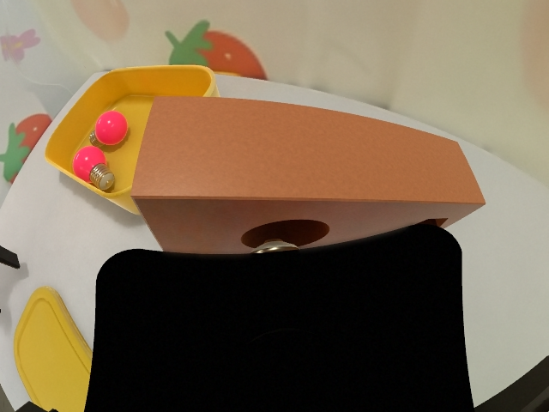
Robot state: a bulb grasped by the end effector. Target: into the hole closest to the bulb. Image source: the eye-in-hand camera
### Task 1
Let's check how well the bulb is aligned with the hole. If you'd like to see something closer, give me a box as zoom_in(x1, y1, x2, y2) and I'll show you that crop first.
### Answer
zoom_in(180, 170, 410, 400)
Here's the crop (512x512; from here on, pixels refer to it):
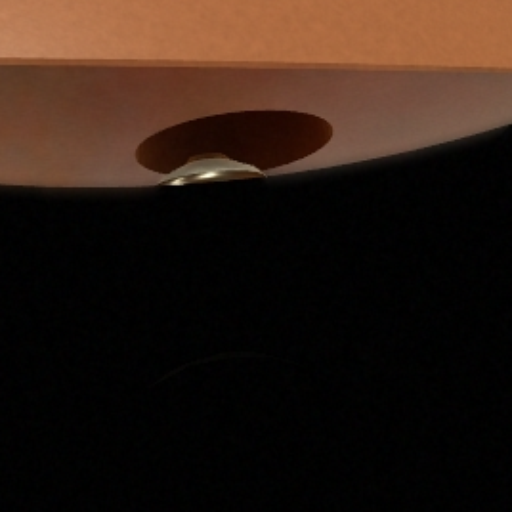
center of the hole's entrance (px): (234, 149)
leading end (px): (206, 155)
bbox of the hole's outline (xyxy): [134, 110, 332, 177]
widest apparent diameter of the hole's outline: 199 px
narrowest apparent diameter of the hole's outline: 63 px
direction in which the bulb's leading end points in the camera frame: [-0.11, -0.92, 0.38]
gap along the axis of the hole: 0 mm
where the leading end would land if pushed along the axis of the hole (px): (206, 154)
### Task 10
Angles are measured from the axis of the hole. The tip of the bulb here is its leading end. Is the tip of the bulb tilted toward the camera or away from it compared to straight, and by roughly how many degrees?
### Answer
Toward the camera, 2.8°
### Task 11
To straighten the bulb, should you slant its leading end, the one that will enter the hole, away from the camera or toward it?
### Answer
away
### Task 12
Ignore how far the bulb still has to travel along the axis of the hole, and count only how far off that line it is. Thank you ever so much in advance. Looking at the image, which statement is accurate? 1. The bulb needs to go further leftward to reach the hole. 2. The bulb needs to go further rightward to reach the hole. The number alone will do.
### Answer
2
